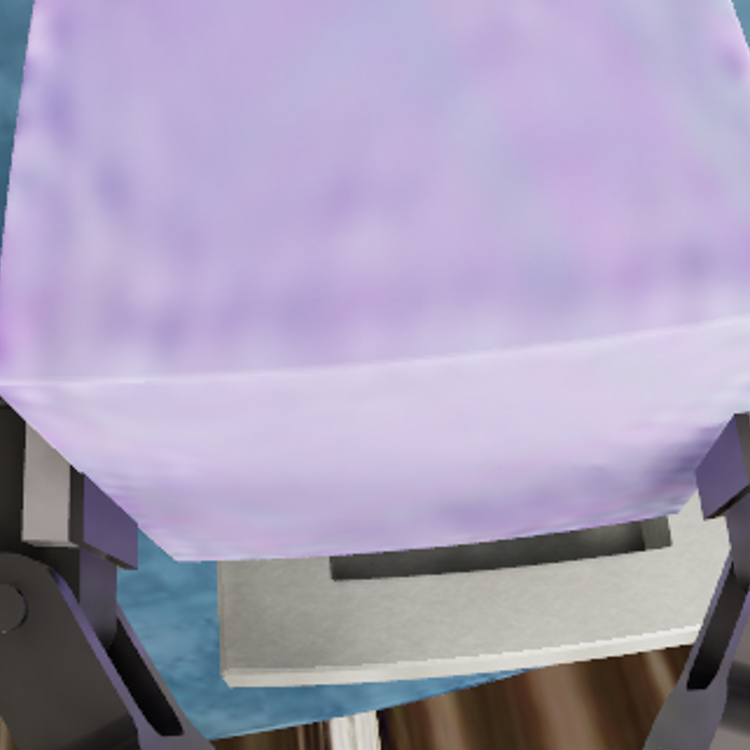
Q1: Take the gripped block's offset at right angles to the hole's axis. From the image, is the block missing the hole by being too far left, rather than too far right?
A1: Yes
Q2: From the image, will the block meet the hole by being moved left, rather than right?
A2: No
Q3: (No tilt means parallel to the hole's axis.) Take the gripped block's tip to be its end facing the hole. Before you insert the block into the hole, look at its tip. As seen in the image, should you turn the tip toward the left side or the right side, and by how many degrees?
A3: The left side, 7 degrees
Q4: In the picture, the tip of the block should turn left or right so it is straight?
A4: left
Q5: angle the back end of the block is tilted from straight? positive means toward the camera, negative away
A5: +3°
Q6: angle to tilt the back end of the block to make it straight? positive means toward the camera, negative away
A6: -3°
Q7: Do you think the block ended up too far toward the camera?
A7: Yes
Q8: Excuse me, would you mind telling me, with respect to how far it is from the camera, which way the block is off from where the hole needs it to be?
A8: Too near the camera
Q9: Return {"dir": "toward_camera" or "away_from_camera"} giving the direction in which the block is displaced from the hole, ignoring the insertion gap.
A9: {"dir": "toward_camera"}
